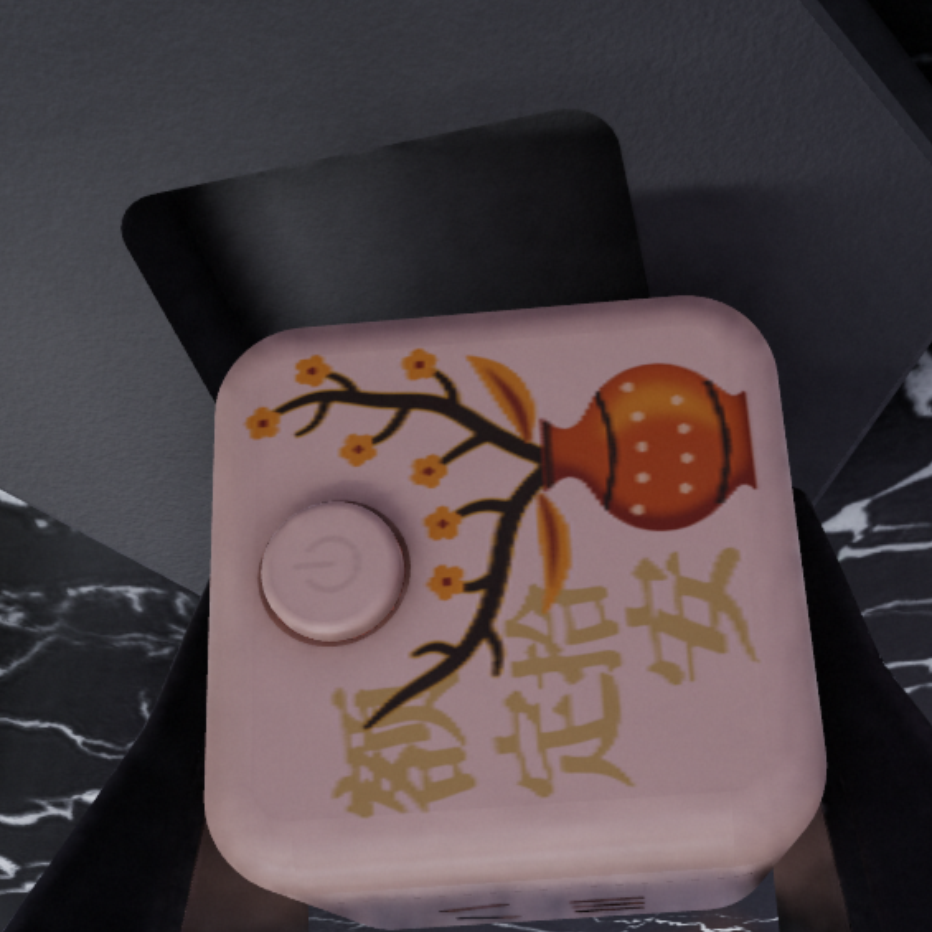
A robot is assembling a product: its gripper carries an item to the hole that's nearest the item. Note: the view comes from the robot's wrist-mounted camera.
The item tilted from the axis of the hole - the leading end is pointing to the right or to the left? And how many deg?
3° left

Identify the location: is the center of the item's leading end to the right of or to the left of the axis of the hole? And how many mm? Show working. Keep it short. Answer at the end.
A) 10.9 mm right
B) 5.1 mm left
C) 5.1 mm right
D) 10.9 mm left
Leading end at [511, 414], hole at [424, 348]
Gap along the axis ≈ 12.1 mm
Pushed straight in, it lands at [509, 347]
Its miss has a component of 85.8 px to the right
Scale that way ≈ 7.9 px/mm
Offset = 85.8 / 7.9 = 10.9 mm
Final answer: A

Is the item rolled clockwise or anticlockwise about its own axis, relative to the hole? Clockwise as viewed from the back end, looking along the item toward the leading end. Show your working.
Across its leading end, its midline runs from [311, 430] to [713, 398]
Matched to the hole, that would run from [319, 441] to [713, 386]
So it's rolled about 7° clockwise
Final answer: Clockwise

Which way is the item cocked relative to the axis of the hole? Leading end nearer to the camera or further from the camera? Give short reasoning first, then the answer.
If it were straight, the item would be seen about 45° from end-on
It's seen about 64° from end-on
Its back end leans 64 - 45 = 19° further from the camera, so its leading end points nearer to the camera
Final answer: Nearer
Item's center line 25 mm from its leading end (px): [521, 611]
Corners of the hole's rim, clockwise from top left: [102, 204], [610, 98], [683, 465], [288, 531]
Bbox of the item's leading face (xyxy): [250, 279, 726, 511]
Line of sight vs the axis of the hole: 42°
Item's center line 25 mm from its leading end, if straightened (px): [514, 576]
